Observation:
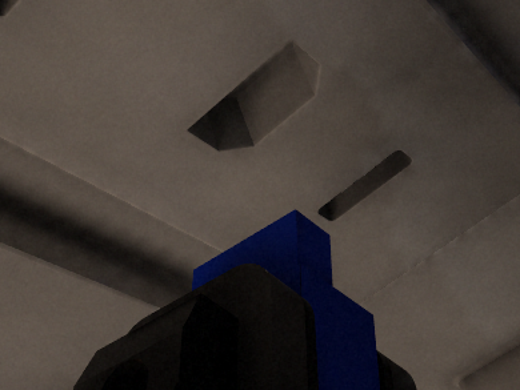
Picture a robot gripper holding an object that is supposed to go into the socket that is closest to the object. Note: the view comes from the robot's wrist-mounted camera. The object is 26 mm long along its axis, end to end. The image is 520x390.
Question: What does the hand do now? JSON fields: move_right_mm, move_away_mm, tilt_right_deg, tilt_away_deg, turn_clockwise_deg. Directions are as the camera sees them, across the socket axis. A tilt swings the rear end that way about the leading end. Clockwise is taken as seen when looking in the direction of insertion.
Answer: {"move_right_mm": 6.2, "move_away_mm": -0.5, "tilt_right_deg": 15, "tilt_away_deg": 4, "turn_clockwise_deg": 0}

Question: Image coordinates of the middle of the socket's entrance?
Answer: (261, 105)

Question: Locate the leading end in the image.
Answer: (265, 257)

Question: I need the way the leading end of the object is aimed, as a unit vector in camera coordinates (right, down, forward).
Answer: [0.00, -0.80, 0.60]

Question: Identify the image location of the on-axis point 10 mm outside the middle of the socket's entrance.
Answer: (281, 156)

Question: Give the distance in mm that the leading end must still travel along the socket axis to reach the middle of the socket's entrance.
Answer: 23.8 mm

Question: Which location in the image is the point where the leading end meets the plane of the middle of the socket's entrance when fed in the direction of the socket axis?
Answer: (219, 124)

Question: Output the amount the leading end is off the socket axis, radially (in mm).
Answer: 6.2
